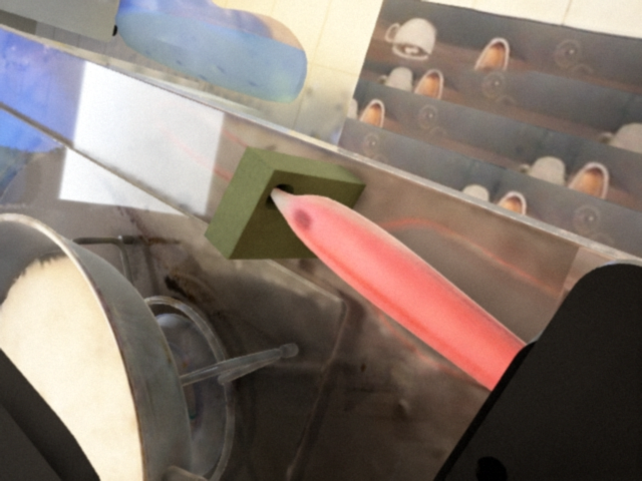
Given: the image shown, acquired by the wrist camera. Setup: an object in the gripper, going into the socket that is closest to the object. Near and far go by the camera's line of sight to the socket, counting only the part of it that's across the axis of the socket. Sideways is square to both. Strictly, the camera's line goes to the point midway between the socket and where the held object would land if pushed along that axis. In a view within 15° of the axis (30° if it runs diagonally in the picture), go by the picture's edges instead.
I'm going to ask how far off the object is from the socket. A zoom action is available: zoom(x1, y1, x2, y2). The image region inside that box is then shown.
zoom(220, 140, 330, 250)
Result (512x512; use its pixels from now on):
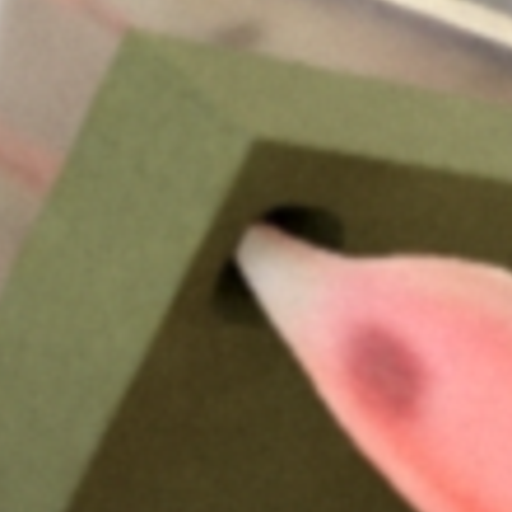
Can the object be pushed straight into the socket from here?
Not yet. Tilt the object's tail end 3.5° toward the bottom of the picture and 2.4° to the far side, pivoting on its leading end. Shift the object 7 mm to the far side. Then slide it straight in.
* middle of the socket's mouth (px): (279, 267)
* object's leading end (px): (255, 245)
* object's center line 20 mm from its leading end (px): (398, 355)
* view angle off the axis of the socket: 54.0°
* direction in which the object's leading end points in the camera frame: [-0.67, -0.52, 0.54]
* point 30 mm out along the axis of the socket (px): (487, 454)
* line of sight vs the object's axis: 51.0°
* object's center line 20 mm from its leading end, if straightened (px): (393, 370)
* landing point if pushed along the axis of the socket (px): (247, 238)
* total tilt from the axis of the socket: 4.3°
